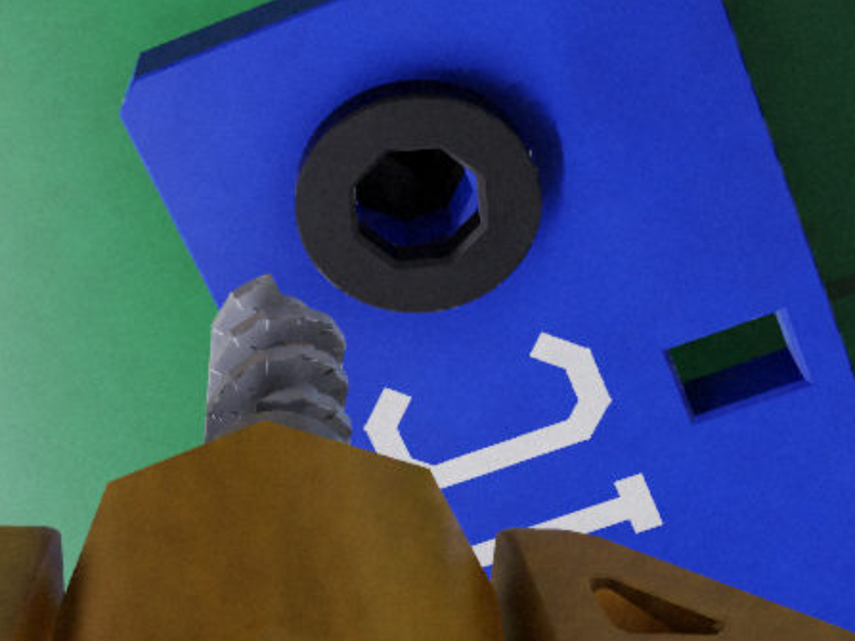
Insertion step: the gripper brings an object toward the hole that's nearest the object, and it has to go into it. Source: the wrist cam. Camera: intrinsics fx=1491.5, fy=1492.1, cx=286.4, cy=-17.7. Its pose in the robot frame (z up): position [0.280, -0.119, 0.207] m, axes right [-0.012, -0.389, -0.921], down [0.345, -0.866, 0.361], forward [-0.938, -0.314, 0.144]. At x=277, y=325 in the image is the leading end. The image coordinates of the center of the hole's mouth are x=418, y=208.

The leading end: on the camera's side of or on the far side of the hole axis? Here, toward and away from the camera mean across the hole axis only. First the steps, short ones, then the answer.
Leading end at x=277, y=325, hole at x=418, y=208
Gap along the axis ≈ 29.2 mm
Pushed straight in, it lands at x=282, y=154
Its miss has a component of 61.9 px towards the camera
Scale that way ≈ 9.28 px/mm
Offset = 61.9 / 9.28 = 6.7 mm
=> camera's side
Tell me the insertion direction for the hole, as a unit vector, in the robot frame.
[-1.00, 0.00, 0.00]
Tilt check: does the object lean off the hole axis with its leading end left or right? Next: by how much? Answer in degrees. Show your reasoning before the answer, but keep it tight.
Leading end at x=277, y=325
30 mm back along its center line: x=276, y=617
If it were straight, that would be at x=268, y=613
The difference has a component of 7.6 px right
At about 17.09 px/mm, that's 7.6 / 17.09 = 0.4 mm
Its back end leans asin(0.4 / 30) = 1° that way, so its leading end points left
=> left, 1°
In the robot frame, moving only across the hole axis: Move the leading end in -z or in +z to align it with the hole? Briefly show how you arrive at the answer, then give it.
Move right ≈ 12.7 mm, along [0.00, -0.32, -0.95]
Move away from the camera ≈ 6.7 mm, along [0.00, -0.95, 0.32]
z: 12.7 × -0.95 + 6.7 × 0.32 = -9.9 mm
=> -z
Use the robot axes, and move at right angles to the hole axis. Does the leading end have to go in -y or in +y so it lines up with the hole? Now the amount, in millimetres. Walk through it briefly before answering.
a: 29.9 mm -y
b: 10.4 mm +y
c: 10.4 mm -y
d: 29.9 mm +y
Move right ≈ 12.7 mm, along [0.00, -0.32, -0.95]
Move away from the camera ≈ 6.7 mm, along [0.00, -0.95, 0.32]
y: 12.7 × -0.32 + 6.7 × -0.95 = -10.4 mm
=> c
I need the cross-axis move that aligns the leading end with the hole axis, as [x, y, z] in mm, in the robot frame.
[0.0, -10.4, -9.9]
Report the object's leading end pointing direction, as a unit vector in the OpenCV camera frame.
[0.00, -0.35, 0.94]
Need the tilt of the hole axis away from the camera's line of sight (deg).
29°
